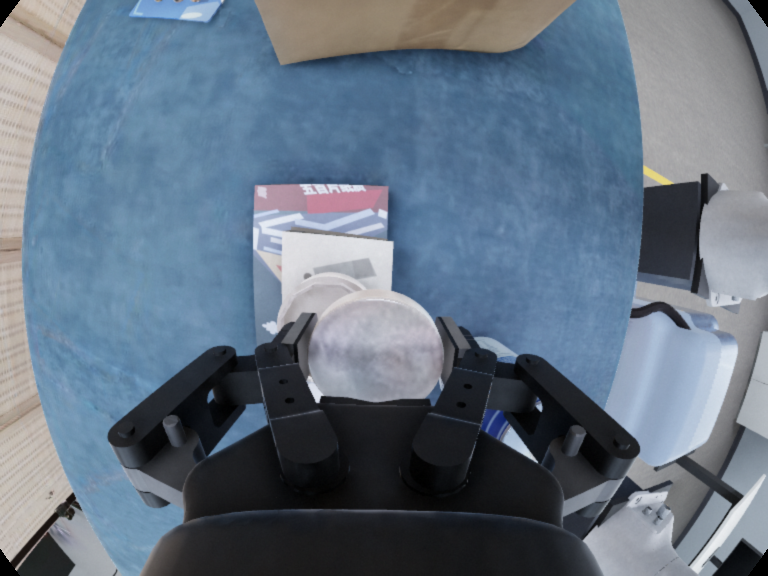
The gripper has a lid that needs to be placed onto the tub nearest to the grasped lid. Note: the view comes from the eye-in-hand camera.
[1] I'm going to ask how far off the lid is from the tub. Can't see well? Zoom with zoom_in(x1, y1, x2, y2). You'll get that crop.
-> zoom_in(200, 240, 520, 560)
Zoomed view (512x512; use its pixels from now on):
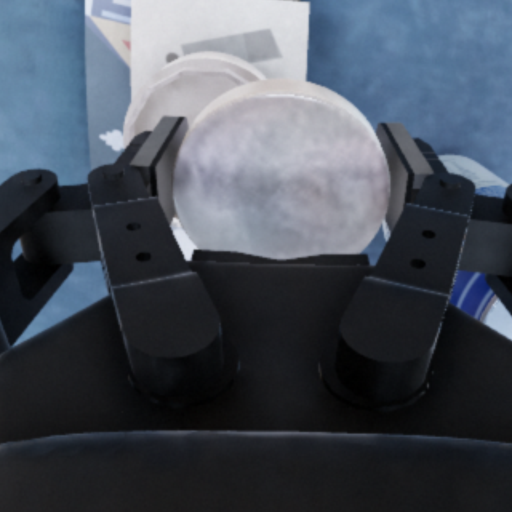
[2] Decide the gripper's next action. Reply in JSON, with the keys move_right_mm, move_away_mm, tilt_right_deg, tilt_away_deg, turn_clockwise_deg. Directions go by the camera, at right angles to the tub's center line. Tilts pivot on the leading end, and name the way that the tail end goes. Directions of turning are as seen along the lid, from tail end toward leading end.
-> {"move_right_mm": -23.2, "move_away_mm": -1.9, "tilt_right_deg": 5, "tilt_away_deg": -8, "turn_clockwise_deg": 0}
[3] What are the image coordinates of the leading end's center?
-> (281, 176)
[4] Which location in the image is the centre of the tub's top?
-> (203, 151)
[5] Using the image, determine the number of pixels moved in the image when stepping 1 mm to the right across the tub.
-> 3.1
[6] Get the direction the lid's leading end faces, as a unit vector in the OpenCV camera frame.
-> [-0.01, -0.28, 0.96]
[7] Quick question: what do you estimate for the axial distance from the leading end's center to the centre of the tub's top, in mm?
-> 18.5 mm
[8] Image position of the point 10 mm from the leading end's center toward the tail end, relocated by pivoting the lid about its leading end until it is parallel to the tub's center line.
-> (283, 188)
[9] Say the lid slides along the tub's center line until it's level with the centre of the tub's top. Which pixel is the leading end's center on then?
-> (276, 157)
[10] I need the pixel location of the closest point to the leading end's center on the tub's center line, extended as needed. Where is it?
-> (198, 169)
